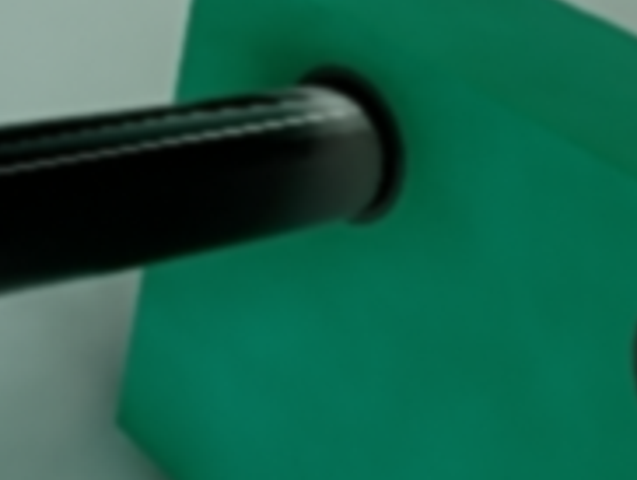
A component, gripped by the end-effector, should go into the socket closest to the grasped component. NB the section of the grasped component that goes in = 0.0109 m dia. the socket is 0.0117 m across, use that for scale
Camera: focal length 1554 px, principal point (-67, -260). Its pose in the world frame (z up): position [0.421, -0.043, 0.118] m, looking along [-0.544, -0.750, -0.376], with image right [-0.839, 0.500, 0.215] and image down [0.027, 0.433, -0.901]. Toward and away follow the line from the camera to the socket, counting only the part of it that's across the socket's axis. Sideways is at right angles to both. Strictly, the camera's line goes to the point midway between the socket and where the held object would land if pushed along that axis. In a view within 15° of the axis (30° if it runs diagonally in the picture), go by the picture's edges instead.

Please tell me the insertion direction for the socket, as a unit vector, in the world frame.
[-1.00, 0.00, 0.00]

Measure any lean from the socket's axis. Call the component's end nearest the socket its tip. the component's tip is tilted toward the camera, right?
no

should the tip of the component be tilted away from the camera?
no

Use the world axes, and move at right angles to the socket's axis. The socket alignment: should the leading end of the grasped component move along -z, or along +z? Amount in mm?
-z, 3.5 mm

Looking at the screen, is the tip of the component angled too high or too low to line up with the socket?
Too low

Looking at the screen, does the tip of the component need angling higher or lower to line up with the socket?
Higher

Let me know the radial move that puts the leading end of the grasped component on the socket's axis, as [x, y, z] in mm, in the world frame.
[0.0, -3.8, -3.5]

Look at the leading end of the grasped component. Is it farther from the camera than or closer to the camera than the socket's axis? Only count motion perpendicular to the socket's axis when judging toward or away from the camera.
closer

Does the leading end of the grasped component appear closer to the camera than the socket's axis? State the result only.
yes

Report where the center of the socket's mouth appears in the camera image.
(342, 144)

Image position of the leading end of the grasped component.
(334, 152)

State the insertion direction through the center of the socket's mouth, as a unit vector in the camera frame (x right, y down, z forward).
[0.84, -0.03, 0.54]

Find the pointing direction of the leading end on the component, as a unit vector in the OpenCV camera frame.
[0.74, 0.08, 0.66]

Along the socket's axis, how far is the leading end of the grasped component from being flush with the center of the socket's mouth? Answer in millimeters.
6.4 mm

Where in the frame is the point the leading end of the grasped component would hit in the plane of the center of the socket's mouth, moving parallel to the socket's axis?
(386, 139)

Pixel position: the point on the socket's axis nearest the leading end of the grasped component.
(290, 156)
